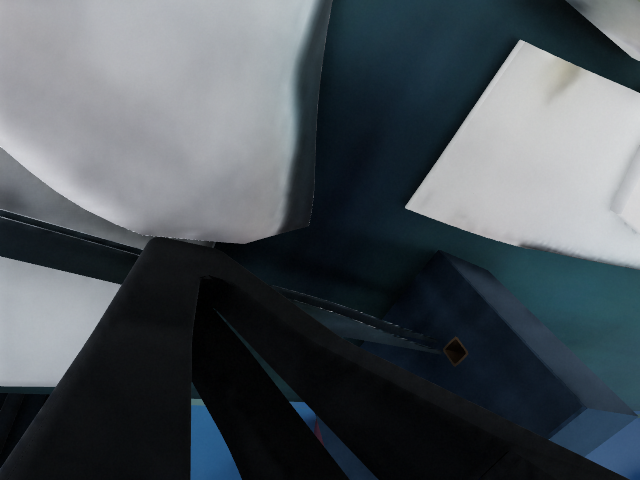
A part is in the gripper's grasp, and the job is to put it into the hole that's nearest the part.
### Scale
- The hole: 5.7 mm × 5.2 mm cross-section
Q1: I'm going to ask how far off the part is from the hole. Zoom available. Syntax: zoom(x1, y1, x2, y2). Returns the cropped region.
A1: zoom(360, 290, 480, 410)
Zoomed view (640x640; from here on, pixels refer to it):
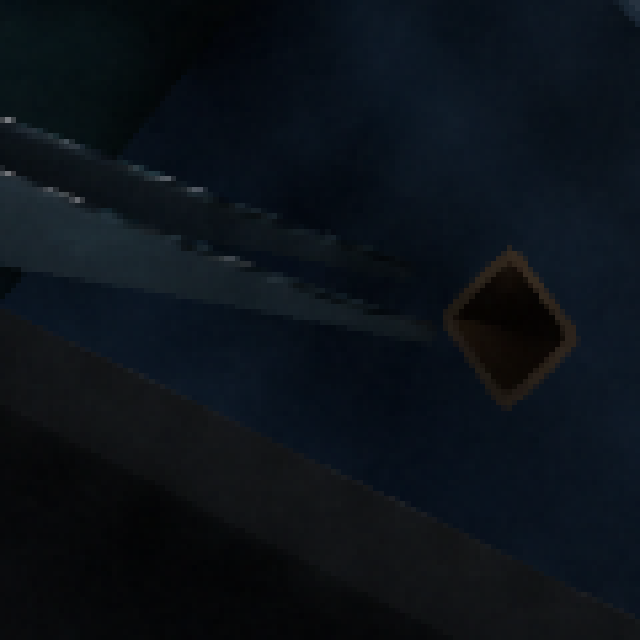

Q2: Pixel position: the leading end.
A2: (418, 301)

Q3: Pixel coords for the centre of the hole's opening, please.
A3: (508, 327)

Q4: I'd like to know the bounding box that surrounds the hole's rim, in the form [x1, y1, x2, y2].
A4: [451, 256, 568, 400]

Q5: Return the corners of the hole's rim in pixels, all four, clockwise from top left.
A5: (509, 256), (568, 336), (506, 400), (451, 319)

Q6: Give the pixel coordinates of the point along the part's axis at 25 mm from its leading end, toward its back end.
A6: (88, 215)

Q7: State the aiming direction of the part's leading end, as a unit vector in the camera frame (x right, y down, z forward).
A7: [0.82, 0.31, 0.48]

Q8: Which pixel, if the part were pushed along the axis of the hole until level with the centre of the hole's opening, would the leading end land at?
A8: (443, 307)

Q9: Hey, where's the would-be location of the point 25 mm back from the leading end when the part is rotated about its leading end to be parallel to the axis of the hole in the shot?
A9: (87, 224)

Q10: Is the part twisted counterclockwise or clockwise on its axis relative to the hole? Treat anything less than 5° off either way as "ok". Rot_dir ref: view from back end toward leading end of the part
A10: Clockwise

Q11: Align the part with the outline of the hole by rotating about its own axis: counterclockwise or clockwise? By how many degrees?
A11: Counterclockwise, 14°

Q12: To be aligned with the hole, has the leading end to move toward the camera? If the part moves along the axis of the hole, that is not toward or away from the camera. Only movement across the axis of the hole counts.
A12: Yes

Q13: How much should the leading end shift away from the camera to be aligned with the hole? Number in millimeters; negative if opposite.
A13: -4.5

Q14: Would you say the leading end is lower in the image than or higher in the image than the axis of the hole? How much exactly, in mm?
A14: Higher, 0.2 mm

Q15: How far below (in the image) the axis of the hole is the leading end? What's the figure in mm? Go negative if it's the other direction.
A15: -0.2

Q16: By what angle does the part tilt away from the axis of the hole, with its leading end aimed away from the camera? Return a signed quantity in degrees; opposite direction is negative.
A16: 0
